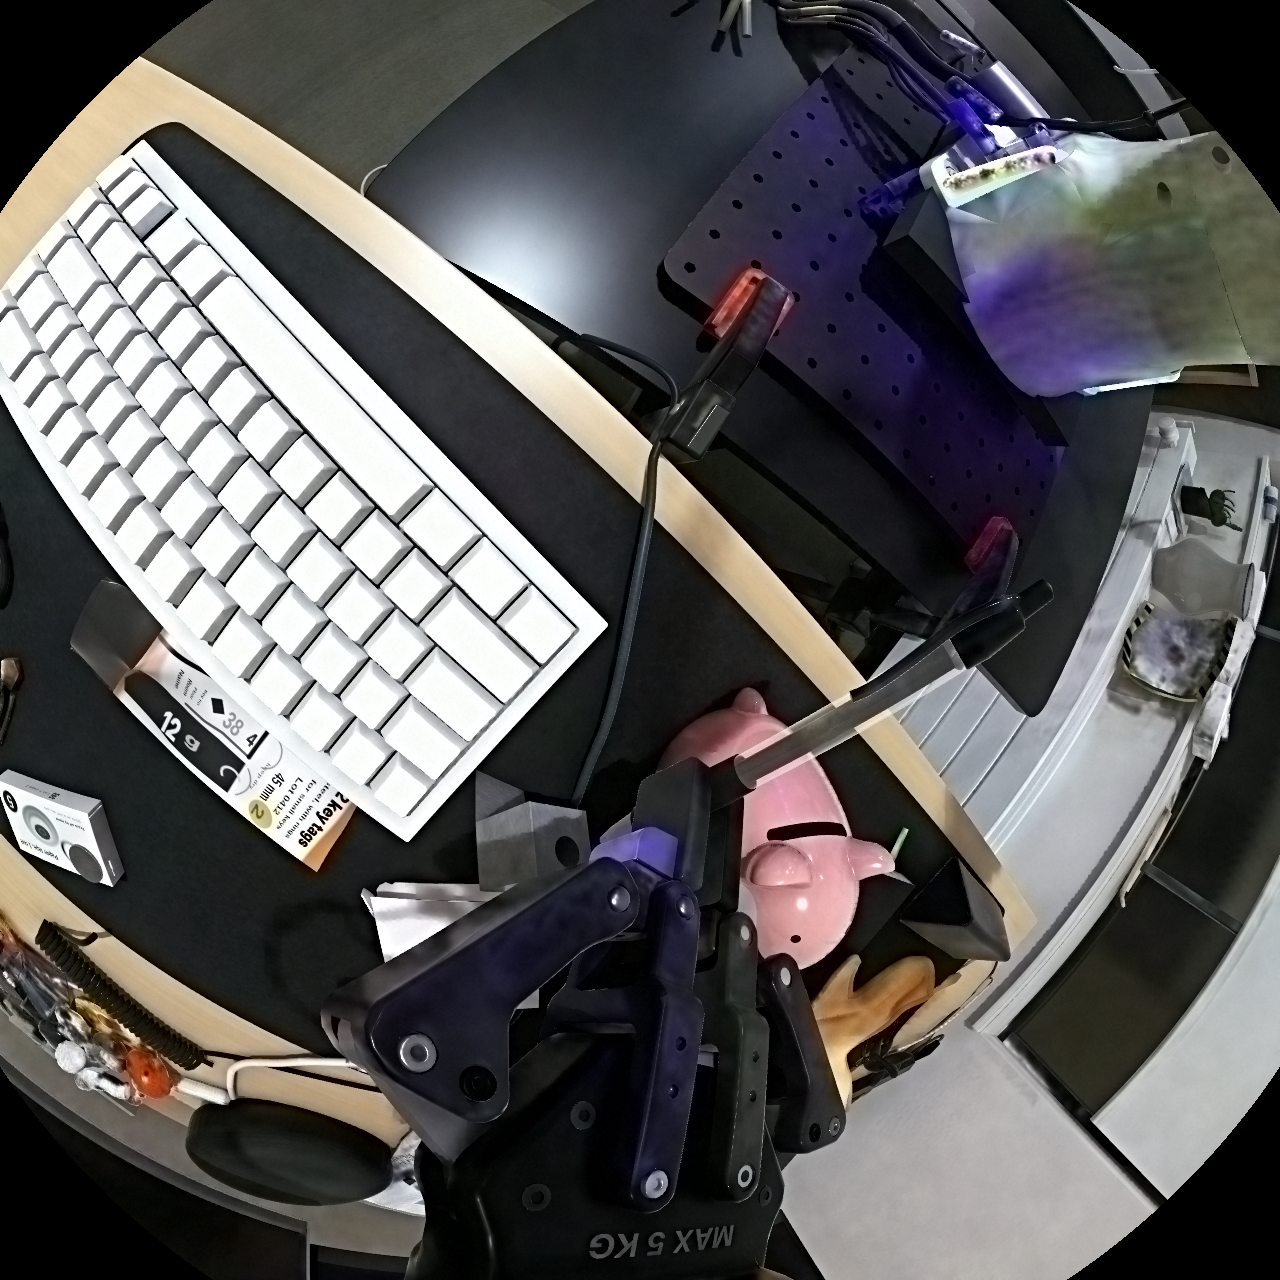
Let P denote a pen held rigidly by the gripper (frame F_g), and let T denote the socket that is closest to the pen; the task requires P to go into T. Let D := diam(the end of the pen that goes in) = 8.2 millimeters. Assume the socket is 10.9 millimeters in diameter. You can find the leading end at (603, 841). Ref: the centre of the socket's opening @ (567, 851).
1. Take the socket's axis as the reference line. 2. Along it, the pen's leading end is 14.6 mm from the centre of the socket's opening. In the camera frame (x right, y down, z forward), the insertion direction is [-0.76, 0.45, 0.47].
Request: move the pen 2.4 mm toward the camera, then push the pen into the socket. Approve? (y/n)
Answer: No. Swing the pen's back end 5° down in the image, pivoting on its leading end. Then make that move, and slide it straight in.
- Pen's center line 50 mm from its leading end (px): (731, 780)
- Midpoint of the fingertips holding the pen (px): (692, 787)
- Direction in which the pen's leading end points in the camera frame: [-0.71, 0.53, 0.47]
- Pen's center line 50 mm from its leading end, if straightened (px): (739, 794)
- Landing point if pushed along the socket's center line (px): (572, 850)
